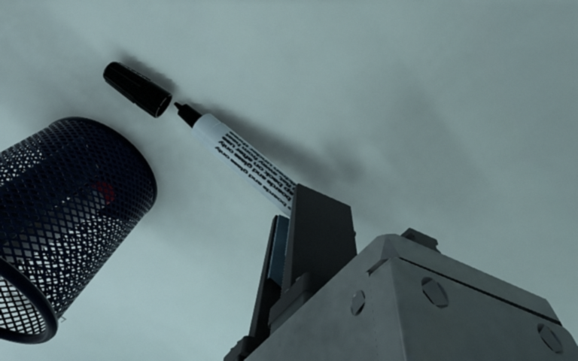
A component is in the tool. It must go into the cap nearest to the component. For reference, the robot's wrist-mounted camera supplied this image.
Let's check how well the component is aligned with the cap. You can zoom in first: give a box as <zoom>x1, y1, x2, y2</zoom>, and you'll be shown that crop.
<zoom>140, 70, 240, 170</zoom>
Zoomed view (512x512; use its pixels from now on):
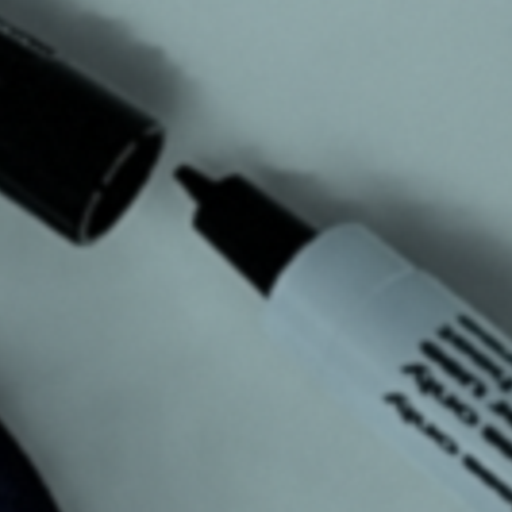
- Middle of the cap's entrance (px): [123, 186]
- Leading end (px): [180, 171]
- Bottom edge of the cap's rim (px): [87, 239]
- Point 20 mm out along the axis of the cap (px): [288, 295]
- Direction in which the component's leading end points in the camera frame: [-0.77, -0.63, 0.12]
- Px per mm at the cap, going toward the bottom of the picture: 9.5
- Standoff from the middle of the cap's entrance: 2.8 mm
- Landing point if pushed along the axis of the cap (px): [157, 156]
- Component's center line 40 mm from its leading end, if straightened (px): [491, 380]
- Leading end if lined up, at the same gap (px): [147, 201]

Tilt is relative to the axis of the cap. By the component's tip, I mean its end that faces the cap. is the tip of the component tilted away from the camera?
yes

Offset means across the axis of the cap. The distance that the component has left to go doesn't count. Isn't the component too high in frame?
Yes

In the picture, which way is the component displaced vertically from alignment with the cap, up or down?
Up

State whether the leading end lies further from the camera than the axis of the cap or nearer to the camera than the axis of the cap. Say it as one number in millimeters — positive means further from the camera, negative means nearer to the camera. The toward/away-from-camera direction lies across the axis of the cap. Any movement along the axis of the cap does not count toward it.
4.9

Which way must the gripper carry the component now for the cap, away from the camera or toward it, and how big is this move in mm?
Toward the camera, 4.9 mm.

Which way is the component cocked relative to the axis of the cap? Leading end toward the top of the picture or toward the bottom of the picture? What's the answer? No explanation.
Up

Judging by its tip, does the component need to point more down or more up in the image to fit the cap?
down
